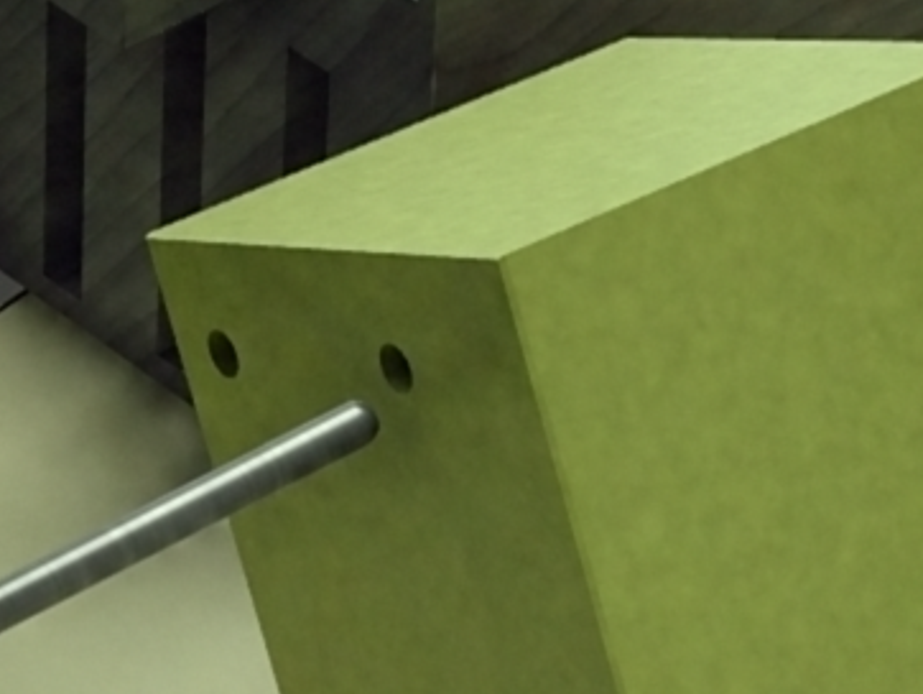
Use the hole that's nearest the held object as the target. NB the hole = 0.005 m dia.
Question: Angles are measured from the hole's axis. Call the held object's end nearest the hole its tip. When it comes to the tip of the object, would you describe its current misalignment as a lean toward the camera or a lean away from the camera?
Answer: Toward

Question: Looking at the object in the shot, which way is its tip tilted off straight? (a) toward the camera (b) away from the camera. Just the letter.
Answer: a

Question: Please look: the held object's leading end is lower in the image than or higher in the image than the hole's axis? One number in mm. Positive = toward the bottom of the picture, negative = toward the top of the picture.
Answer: 3.1

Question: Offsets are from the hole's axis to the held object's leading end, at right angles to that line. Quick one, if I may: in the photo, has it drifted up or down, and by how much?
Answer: Down, 3.1 mm

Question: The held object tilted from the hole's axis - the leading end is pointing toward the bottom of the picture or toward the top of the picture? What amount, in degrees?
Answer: 3° up

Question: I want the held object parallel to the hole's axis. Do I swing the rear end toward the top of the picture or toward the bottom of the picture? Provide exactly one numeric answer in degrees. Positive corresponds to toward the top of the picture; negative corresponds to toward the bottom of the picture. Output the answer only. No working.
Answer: 3

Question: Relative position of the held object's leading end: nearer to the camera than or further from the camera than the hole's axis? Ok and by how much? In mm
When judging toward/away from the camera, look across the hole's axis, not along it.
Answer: 2.1 mm further

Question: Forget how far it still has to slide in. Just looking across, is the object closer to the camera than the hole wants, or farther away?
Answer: farther away
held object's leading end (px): [375, 414]
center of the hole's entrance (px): [395, 368]
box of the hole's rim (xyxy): [379, 343, 412, 394]
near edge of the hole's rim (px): [408, 363]
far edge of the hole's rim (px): [383, 374]
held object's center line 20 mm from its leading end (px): [191, 508]
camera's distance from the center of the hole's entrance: 62.1 cm
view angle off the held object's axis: 70°
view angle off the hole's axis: 60°
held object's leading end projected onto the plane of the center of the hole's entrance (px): [398, 404]
